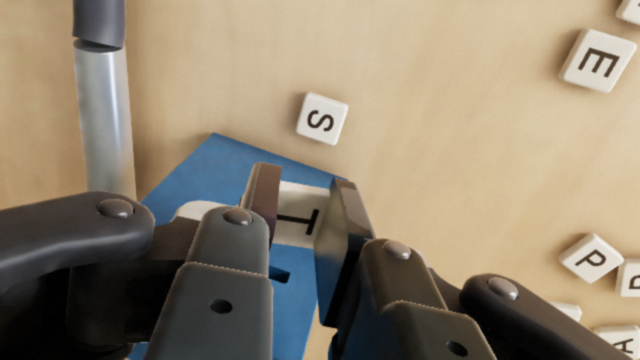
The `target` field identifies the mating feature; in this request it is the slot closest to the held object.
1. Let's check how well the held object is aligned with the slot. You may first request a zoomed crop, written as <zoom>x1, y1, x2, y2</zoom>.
<zoom>160, 140, 380, 360</zoom>
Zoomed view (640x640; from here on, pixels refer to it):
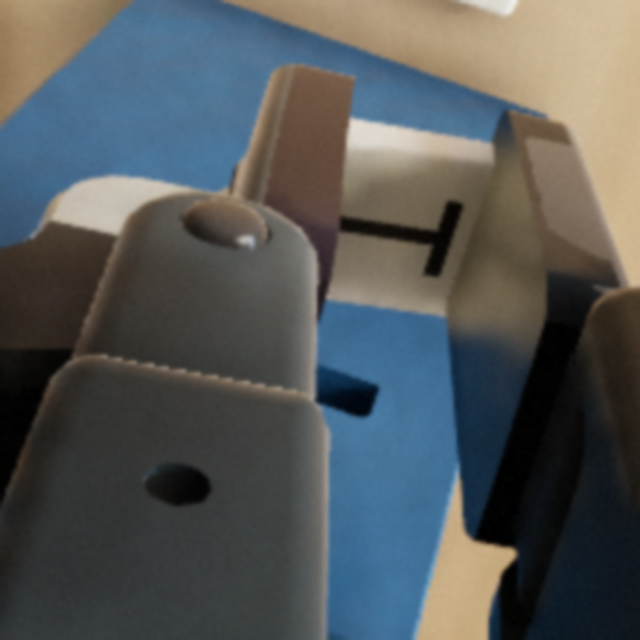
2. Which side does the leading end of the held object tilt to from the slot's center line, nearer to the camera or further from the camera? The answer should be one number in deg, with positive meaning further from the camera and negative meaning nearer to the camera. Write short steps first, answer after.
Leading end at (368, 296)
10 mm back along its center line: (393, 216)
If it were straight, that would be at (394, 217)
The difference has a component of 0.3 px further from the camera
At about 5.97 px/mm, that's 0.3 / 5.97 = 0.1 mm
Its back end leans asin(0.1 / 10) = 1° that way, so its leading end points nearer to the camera
So: -1
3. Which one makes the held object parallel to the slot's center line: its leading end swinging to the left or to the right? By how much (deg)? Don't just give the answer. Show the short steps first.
Leading end at (368, 296)
10 mm back along its center line: (393, 216)
If it were straight, that would be at (394, 217)
The difference has a component of 1.3 px to the left
At about 10.48 px/mm, that's 1.3 / 10.48 = 0.1 mm
Its back end leans asin(0.1 / 10) = 1° that way, so its leading end points to the right
So: left, 1°
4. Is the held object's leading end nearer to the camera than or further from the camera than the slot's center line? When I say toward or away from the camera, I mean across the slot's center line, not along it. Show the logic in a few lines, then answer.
Leading end at (368, 296), slot at (285, 371)
Gap along the axis ≈ 16.1 mm
Pushed straight in, it lands at (330, 412)
Its miss has a component of 26.0 px nearer to the camera
Scale that way ≈ 6.56 px/mm
Offset = 26.0 / 6.56 = 4.0 mm
So: nearer
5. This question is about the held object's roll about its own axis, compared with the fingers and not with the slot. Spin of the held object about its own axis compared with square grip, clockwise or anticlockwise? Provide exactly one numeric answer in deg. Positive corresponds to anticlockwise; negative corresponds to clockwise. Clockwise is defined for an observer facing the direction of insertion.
7
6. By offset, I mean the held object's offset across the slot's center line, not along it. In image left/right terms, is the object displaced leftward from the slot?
No
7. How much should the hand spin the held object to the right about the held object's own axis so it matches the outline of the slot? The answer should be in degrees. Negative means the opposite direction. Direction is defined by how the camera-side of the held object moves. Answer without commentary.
-17
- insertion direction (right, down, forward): [-0.28, 0.82, 0.49]
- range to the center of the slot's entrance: 14.3 cm
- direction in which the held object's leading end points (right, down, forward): [-0.27, 0.83, 0.49]
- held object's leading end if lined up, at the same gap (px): (319, 256)
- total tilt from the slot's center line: 1°
